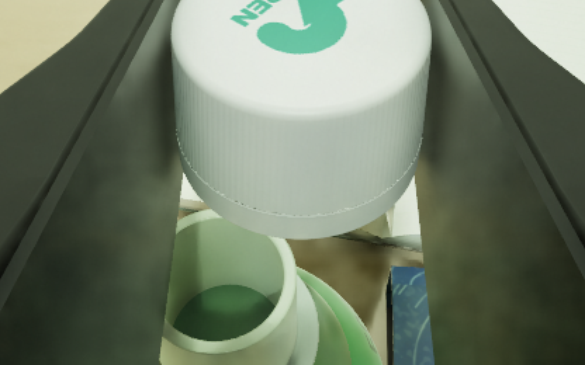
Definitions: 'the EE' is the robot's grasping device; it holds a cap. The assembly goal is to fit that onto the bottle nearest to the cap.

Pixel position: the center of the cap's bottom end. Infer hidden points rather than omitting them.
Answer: [298, 139]
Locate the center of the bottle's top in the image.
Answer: [218, 275]
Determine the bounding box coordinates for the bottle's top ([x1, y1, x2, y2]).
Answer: [139, 206, 297, 355]
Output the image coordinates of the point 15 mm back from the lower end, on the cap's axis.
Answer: [300, 54]
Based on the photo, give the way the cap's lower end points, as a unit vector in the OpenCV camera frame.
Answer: [0.01, 0.76, 0.65]
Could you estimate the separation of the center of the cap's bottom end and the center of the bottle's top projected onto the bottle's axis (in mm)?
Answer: 34.2
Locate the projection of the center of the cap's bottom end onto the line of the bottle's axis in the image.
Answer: [199, 149]
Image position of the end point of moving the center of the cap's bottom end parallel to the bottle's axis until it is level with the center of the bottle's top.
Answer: [298, 266]
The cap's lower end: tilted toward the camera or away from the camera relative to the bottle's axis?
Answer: toward
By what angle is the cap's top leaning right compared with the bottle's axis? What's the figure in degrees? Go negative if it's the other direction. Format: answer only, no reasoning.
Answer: 1
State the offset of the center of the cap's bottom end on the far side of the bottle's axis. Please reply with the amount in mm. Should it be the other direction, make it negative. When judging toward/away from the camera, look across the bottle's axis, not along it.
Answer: 0.3
